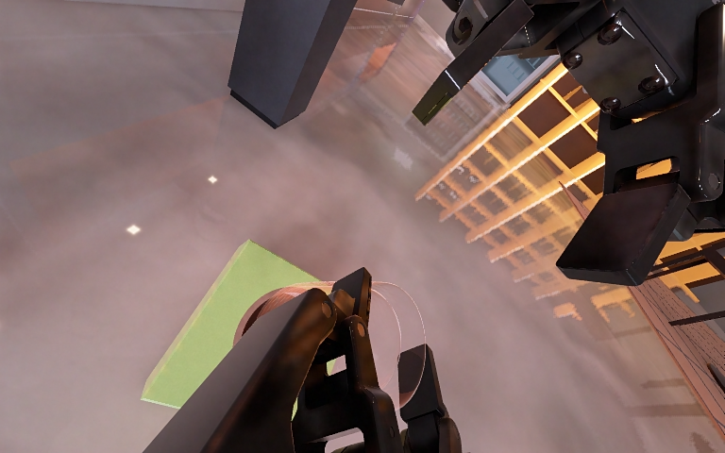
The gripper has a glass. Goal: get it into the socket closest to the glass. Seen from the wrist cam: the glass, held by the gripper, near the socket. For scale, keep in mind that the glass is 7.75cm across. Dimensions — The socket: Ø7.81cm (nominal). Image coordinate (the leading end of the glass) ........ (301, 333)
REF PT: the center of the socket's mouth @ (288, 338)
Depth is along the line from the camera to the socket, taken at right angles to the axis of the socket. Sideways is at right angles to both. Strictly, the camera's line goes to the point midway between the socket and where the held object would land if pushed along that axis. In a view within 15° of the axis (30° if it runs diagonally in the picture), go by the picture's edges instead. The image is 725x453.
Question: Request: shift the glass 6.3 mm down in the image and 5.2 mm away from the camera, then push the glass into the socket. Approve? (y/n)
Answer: No. Tilt the glass's tail end 6 deg down in the image and 5 deg towards the camera, pivoting on its leading end. Then make that move, and push it straight in.
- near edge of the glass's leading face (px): (256, 316)
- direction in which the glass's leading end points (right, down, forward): [-0.68, 0.26, 0.69]
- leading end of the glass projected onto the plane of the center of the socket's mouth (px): (286, 328)
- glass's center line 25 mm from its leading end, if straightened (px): (316, 338)
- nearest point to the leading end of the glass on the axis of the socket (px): (304, 344)
